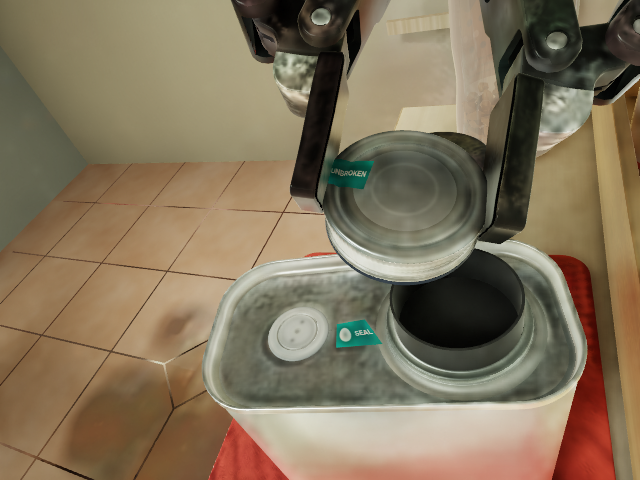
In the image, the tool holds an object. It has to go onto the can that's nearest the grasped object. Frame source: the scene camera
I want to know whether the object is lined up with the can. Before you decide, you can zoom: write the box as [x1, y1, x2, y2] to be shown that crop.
[240, 90, 560, 410]
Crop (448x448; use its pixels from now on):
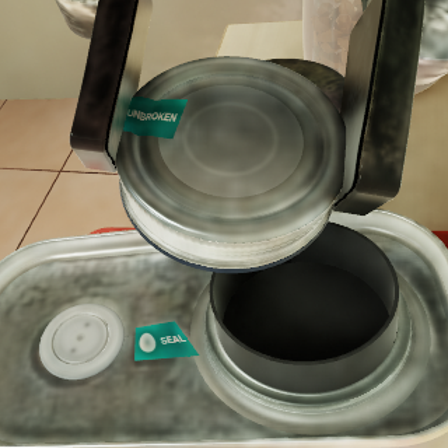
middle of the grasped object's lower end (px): [225, 177]
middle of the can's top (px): [299, 285]
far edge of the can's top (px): [287, 219]
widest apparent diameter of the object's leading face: 217 px
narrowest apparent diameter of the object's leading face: 175 px
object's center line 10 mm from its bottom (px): [228, 147]
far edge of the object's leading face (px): [220, 97]
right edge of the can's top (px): [397, 274]
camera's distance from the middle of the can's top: 14.2 cm
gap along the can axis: 0.0233 m
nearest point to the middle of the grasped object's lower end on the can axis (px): [292, 208]
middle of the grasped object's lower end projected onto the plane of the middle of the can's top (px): [239, 252]

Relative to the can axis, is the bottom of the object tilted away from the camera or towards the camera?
away

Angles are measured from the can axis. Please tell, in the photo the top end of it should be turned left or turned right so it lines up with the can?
left

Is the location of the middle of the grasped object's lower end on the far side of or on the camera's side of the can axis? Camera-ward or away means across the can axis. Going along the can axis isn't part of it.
far side
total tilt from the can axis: 16°
